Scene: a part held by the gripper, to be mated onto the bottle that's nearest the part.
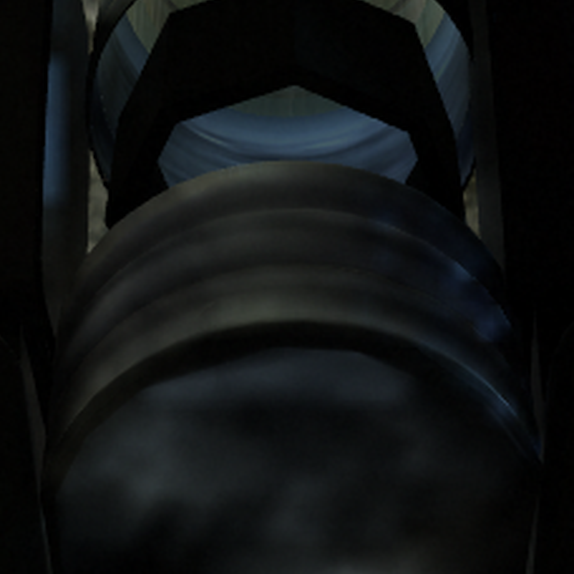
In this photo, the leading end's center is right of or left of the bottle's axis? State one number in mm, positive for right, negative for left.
0.1
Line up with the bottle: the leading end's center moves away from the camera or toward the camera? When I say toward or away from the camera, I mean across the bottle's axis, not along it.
toward
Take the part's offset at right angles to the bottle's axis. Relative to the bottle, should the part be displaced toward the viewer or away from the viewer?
Toward the viewer
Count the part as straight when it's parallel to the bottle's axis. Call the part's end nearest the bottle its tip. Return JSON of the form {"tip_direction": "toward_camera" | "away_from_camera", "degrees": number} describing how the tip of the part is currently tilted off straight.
{"tip_direction": "toward_camera", "degrees": 4}
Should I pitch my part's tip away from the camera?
Yes.
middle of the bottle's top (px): (286, 229)
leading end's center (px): (288, 348)
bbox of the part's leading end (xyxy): [56, 152, 518, 523]
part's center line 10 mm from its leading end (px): (291, 449)
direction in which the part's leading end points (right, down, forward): [-0.02, -0.55, 0.83]
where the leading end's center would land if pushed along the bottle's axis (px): (287, 268)
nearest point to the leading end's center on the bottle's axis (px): (286, 307)
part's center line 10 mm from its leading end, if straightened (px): (288, 439)
